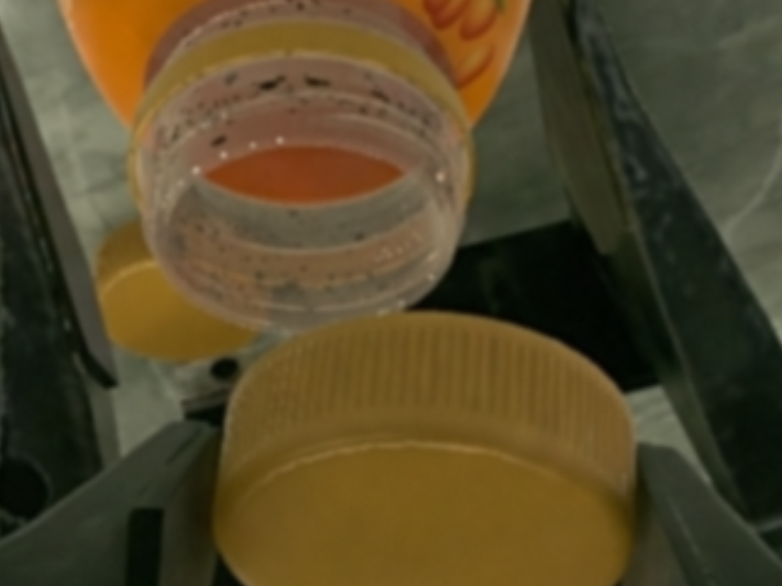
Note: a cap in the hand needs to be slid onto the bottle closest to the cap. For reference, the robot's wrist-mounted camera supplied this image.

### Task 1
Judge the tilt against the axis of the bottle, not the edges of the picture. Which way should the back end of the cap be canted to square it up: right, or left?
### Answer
It should be canted right.
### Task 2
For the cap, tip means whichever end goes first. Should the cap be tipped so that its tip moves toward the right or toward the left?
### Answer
Its tip should move toward the left.
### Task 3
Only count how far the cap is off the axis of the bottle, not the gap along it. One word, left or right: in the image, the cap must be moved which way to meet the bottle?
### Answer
left
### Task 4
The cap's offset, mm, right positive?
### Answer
12 mm
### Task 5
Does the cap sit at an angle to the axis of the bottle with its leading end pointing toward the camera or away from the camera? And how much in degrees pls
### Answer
away, 1 deg
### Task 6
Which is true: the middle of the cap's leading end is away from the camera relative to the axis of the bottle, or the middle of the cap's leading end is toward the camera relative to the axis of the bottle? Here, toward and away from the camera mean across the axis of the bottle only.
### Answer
toward
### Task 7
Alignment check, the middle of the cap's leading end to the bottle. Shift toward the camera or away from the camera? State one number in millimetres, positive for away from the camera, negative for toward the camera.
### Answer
+5
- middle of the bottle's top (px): [307, 243]
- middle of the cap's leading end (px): [433, 440]
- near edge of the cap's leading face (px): [433, 310]
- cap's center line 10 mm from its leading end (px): [426, 526]
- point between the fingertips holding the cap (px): [433, 427]
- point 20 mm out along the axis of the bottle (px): [312, 385]
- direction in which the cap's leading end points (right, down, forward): [0.00, -0.76, 0.65]
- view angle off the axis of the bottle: 49 deg
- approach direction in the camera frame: [-0.14, -0.77, 0.62]
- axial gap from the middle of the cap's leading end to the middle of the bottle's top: 31 mm
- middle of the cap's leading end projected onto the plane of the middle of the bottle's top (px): [411, 209]
